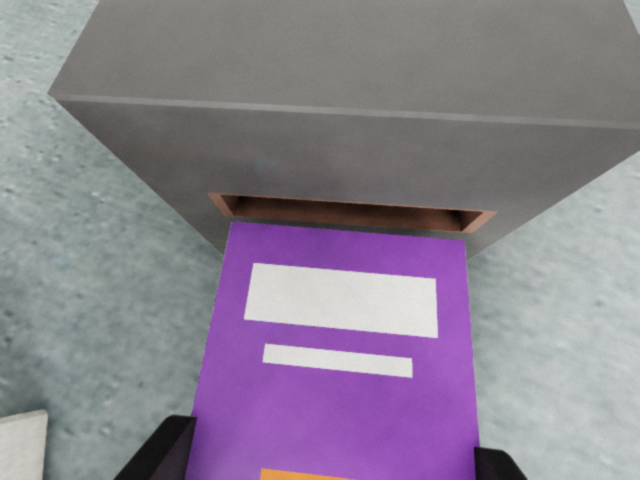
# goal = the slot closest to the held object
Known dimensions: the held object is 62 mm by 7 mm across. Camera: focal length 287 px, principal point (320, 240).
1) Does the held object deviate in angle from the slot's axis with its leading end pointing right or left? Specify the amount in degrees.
right, 1°
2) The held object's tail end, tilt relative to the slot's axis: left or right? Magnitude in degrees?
left, 1°
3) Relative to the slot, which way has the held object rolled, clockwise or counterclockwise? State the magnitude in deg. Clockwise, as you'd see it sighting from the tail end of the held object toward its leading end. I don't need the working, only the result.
0°
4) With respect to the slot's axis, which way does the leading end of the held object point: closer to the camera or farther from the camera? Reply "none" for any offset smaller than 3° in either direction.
none
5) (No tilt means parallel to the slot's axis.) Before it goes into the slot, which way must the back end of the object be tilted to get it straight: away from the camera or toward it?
The back end must be tilted 2° toward the camera.
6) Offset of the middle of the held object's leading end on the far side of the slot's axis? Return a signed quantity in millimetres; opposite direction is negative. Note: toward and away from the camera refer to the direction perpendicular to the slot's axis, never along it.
+1.7
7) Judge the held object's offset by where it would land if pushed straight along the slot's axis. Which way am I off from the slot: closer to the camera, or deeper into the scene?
Deeper into the scene.
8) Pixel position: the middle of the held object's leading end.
(345, 234)
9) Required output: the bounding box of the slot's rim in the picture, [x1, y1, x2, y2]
[219, 194, 484, 231]
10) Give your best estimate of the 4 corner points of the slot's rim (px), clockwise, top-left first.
(219, 194), (484, 211), (461, 231), (234, 215)
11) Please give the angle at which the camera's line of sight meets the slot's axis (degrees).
64°
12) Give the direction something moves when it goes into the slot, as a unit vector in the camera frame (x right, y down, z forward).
[0.09, -0.93, 0.36]
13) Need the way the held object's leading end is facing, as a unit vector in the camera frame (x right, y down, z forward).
[0.09, -0.94, 0.32]
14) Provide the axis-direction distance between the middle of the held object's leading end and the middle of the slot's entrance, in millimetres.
5.6 mm
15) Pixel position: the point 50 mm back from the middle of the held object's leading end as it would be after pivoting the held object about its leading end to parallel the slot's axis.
(332, 450)
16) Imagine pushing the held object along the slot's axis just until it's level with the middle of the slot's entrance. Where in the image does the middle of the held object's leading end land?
(346, 216)
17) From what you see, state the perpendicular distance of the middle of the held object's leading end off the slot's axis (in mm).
1.7 mm
